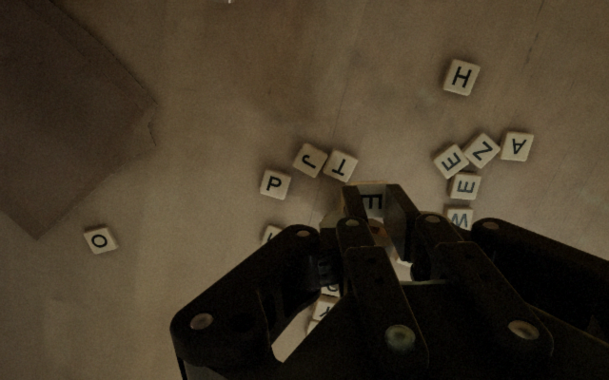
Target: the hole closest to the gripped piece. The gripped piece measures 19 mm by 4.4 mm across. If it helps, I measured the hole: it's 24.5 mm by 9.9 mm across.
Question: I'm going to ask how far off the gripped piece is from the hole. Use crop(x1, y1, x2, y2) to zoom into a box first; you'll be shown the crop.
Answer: crop(280, 160, 400, 280)
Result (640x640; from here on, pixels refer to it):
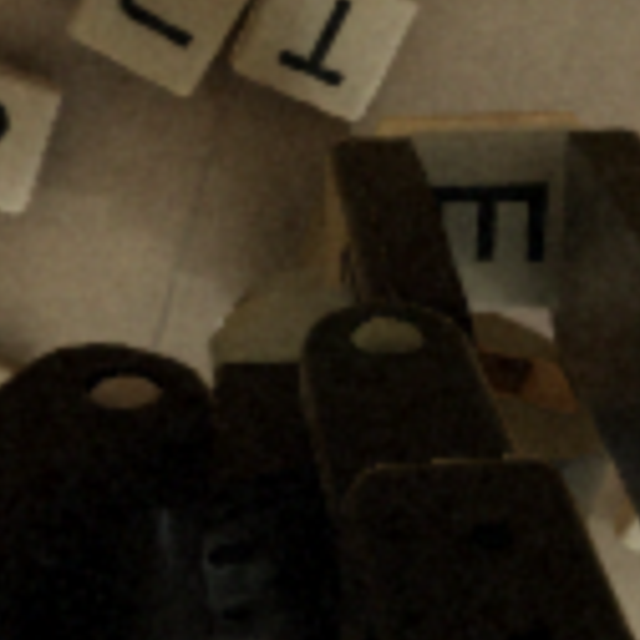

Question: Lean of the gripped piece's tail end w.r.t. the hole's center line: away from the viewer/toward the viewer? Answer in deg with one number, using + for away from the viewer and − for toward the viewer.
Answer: -7

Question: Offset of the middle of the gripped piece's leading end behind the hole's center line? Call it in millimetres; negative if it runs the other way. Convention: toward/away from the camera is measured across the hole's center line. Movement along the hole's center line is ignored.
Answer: -10.2

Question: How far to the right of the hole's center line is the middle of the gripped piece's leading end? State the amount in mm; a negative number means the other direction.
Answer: 2.6

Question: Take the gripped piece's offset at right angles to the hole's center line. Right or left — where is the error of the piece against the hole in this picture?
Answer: Right

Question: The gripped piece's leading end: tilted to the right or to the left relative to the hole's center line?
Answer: Right
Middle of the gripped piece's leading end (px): (474, 305)
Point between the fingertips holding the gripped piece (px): (475, 226)
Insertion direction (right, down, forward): [-0.24, 0.91, 0.32]
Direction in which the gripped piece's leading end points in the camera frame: [0.04, 0.93, 0.36]
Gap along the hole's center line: 10.6 mm
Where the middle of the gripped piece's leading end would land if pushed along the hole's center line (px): (441, 401)
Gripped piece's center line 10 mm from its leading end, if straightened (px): (506, 211)
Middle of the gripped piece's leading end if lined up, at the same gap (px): (460, 264)
